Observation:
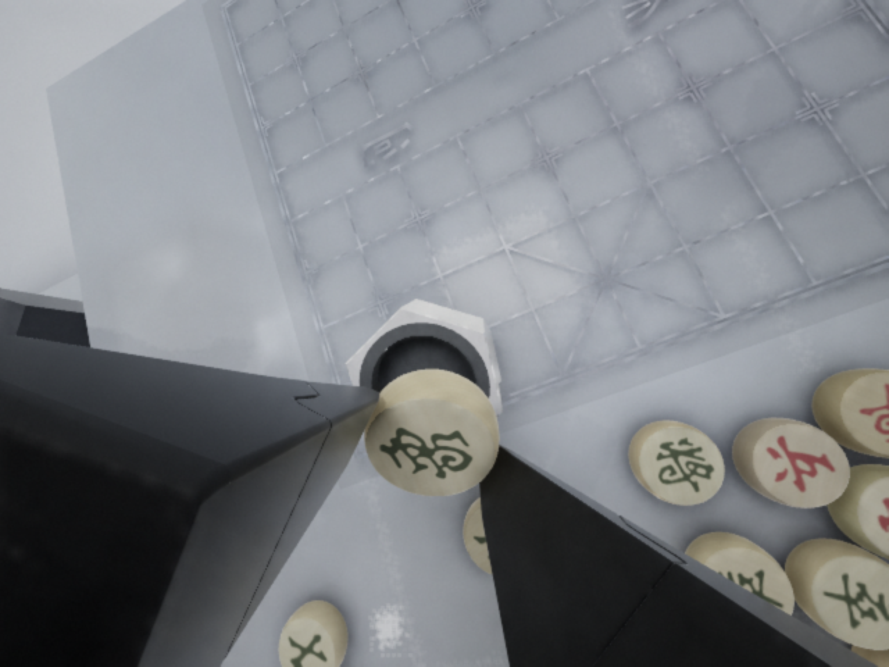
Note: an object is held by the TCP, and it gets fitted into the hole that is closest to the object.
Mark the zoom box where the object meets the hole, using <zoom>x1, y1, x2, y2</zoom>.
<zoom>270, 260, 560, 550</zoom>
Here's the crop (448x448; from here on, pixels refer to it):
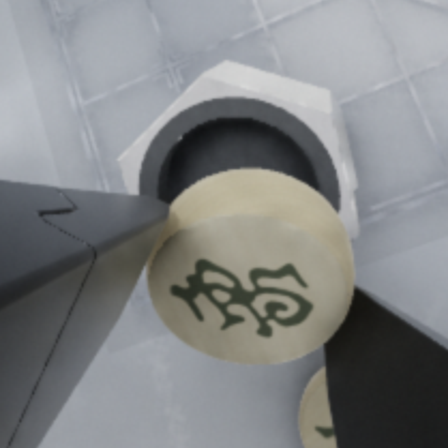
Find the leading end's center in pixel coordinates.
[254, 243]
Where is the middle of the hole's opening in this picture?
[237, 197]
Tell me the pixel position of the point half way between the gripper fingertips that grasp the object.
[257, 264]
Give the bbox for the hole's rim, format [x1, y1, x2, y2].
[157, 117, 320, 272]
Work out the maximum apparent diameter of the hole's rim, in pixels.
165
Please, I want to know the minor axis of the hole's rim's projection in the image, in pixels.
152
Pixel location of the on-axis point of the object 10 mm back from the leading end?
[249, 281]
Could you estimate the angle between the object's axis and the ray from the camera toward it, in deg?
40.1
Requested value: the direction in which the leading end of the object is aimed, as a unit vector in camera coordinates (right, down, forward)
[0.07, -0.42, 0.90]
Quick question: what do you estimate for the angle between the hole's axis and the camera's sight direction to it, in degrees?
23.9
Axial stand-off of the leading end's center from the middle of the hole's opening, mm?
19.8 mm
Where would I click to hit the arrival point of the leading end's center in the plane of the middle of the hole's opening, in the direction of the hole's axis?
[266, 203]
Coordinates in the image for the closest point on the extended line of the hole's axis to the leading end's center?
[220, 236]
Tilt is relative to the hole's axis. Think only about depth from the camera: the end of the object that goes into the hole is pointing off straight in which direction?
Toward the camera
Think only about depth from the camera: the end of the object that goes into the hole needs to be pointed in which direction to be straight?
Away from the camera
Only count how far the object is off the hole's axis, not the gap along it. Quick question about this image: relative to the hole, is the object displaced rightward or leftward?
It's displaced rightward.
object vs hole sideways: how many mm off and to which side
6.8 mm, right
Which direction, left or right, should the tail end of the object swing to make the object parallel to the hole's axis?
left
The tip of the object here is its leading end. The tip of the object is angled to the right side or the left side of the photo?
It is angled to the left side.
